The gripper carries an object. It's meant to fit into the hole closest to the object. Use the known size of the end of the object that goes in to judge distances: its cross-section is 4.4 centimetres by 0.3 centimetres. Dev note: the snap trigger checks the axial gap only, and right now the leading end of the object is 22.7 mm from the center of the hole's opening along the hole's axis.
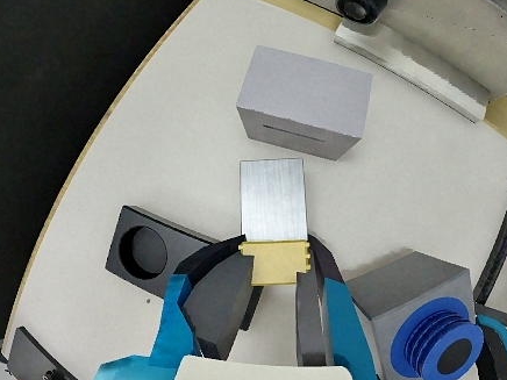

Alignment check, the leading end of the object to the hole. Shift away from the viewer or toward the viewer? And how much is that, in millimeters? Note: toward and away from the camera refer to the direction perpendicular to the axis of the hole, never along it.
Unclear from this view: somewhere between 9.0 mm toward and 5.0 mm away. I'd look again from closer, or from another side.
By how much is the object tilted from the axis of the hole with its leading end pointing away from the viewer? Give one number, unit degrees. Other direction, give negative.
7.1
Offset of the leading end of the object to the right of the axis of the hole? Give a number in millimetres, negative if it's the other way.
-10.5
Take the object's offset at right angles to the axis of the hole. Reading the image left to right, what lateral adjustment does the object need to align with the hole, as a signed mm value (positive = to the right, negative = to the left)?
+10.5 mm
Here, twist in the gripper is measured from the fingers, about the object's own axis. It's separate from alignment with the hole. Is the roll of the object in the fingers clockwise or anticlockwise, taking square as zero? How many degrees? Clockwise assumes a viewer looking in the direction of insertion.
0.0°
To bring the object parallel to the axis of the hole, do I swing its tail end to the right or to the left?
Left
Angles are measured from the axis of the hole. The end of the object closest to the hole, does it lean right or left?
It leans left.
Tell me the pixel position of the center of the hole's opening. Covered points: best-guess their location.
[293, 133]
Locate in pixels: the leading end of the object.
[271, 159]
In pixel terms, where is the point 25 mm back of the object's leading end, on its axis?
[272, 195]
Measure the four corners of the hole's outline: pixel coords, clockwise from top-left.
[262, 124], [325, 140], [324, 142], [263, 126]
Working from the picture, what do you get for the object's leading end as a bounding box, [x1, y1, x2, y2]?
[240, 157, 301, 161]
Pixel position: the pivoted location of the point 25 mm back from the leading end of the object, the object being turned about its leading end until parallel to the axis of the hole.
[261, 194]
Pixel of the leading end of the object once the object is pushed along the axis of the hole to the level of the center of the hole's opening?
[279, 129]
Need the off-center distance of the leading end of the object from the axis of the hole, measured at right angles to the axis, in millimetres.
10.6
